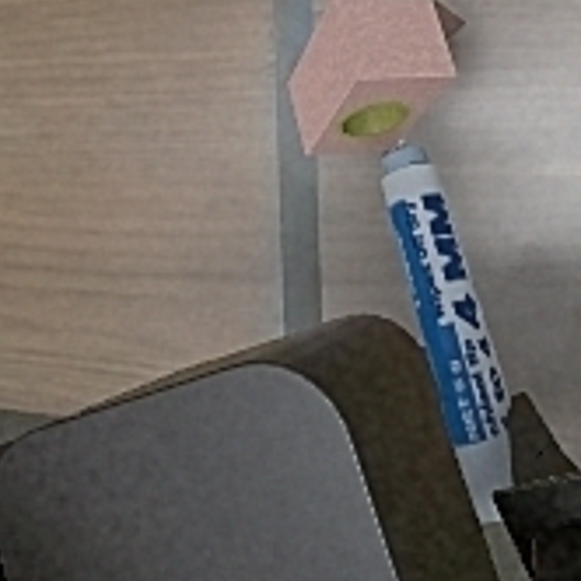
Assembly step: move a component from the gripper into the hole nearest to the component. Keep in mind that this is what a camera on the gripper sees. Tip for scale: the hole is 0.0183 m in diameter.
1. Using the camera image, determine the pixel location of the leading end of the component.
[400, 145]
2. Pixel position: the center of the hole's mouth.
[373, 120]
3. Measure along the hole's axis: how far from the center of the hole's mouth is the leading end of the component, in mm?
4.3 mm
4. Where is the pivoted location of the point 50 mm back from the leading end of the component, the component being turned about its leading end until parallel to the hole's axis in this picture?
[448, 309]
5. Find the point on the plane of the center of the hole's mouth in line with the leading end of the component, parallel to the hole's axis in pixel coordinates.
[396, 132]
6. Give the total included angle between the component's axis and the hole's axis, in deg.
0 deg
